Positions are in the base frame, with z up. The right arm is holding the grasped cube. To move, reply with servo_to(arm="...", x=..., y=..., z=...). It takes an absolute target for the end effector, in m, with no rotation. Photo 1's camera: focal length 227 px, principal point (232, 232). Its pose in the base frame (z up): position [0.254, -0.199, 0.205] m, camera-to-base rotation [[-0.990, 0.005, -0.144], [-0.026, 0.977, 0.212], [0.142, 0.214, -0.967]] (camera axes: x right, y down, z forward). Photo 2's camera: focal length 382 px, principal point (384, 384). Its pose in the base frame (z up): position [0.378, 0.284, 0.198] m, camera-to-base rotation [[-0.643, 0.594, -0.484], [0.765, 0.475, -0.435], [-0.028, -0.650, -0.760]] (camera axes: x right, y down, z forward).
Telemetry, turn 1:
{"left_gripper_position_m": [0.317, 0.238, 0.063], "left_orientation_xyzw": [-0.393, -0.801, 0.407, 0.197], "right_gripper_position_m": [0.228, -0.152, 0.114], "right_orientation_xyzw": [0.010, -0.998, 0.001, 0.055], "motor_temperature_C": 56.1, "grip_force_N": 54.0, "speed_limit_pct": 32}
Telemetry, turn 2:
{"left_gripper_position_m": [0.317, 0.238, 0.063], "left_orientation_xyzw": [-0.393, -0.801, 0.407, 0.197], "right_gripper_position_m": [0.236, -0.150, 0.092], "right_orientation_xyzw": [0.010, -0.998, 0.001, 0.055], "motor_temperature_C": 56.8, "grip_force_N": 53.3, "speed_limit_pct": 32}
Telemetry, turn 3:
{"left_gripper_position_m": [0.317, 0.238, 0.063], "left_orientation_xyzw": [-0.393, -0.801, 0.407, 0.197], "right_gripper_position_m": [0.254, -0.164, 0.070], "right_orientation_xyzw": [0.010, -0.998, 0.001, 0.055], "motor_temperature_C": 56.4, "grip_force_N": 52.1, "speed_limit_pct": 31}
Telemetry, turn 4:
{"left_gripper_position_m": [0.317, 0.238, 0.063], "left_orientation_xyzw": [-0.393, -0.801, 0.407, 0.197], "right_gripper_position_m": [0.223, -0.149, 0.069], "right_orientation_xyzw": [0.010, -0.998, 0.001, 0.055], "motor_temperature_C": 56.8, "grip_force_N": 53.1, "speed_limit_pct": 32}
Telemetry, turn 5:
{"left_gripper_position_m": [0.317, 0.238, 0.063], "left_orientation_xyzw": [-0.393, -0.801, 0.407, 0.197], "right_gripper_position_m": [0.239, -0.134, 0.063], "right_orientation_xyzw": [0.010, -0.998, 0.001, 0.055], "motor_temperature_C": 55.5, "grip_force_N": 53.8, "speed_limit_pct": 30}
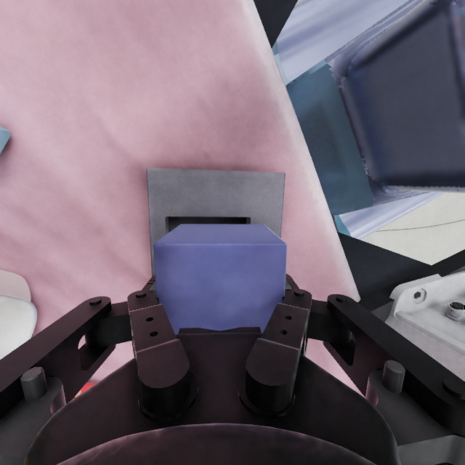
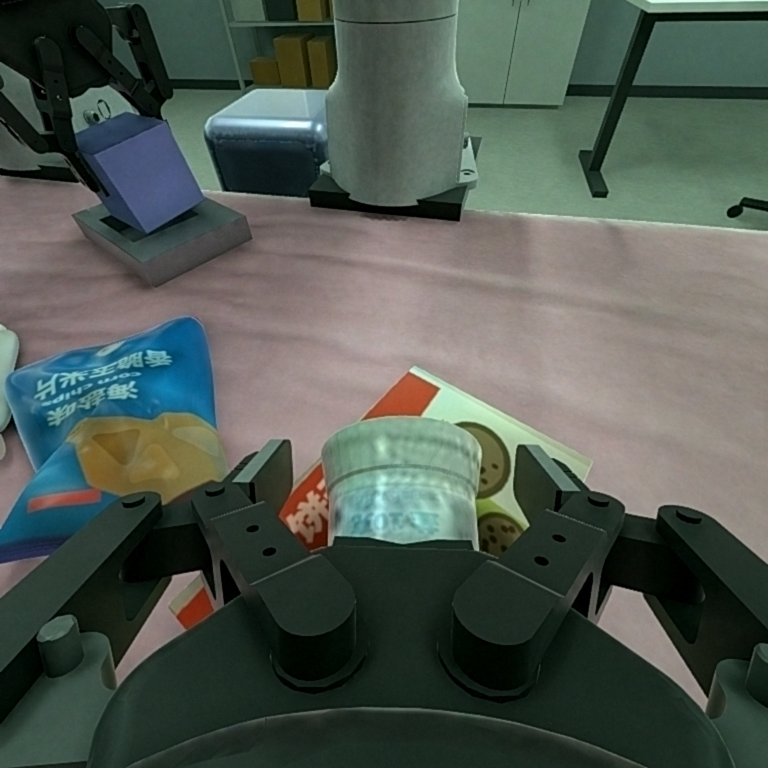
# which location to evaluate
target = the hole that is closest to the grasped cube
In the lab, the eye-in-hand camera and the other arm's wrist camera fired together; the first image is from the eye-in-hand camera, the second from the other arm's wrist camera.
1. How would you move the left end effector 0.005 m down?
servo_to(arm="left", x=0.317, y=0.238, z=0.058)
